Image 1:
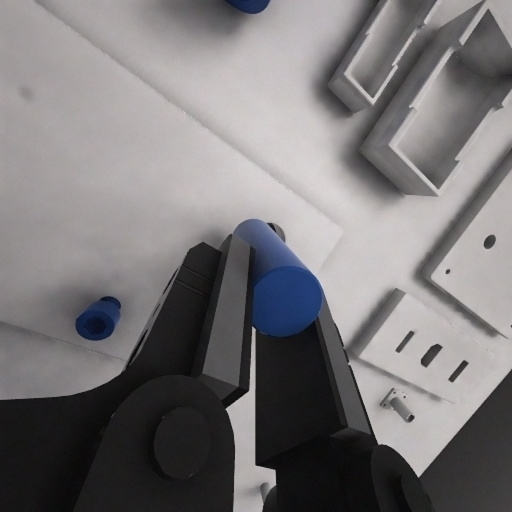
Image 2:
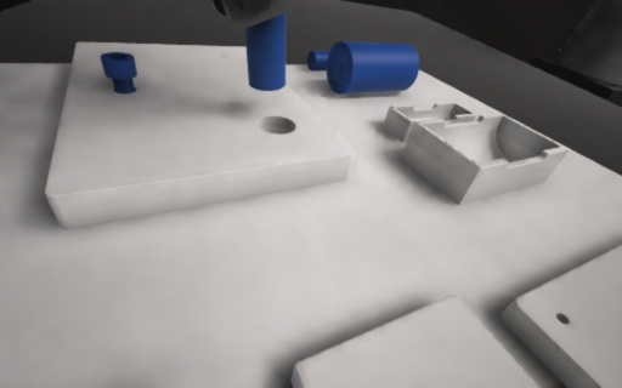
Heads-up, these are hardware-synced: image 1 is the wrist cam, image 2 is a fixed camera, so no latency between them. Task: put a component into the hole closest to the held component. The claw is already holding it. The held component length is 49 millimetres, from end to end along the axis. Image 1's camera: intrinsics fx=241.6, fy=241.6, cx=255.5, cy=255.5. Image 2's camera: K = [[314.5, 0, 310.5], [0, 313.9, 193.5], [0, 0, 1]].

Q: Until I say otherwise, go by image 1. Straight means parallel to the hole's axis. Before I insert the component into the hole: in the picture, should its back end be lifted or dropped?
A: Lifted

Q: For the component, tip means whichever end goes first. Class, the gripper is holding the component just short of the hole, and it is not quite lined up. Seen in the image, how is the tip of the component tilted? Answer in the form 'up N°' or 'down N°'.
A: up 2°

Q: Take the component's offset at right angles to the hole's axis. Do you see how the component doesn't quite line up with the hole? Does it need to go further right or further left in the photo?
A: It needs to go further right.

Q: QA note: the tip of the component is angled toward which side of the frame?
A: Right

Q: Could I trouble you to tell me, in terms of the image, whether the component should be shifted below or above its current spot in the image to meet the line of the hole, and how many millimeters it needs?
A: Below, 4.8 mm

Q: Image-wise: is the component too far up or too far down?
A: Too far up
